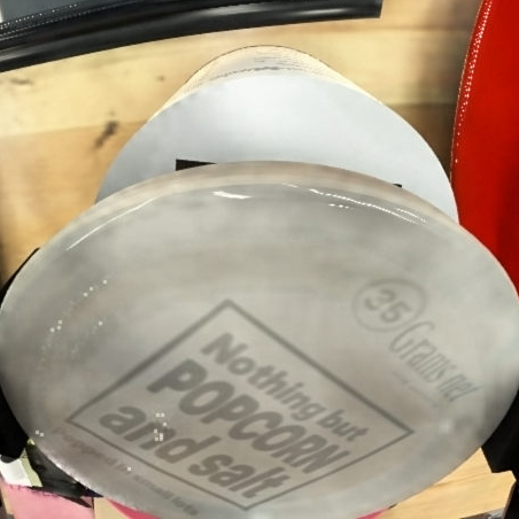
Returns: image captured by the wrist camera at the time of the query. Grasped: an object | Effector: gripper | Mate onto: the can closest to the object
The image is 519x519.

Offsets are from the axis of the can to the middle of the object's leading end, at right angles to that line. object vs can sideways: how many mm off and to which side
3.1 mm, left

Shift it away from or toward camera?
Toward

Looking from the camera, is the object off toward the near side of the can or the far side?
Far side

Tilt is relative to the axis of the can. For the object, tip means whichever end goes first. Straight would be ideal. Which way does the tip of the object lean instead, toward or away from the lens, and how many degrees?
Toward the lens, 5°

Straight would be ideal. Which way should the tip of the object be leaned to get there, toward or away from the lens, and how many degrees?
Away from the lens, 5°
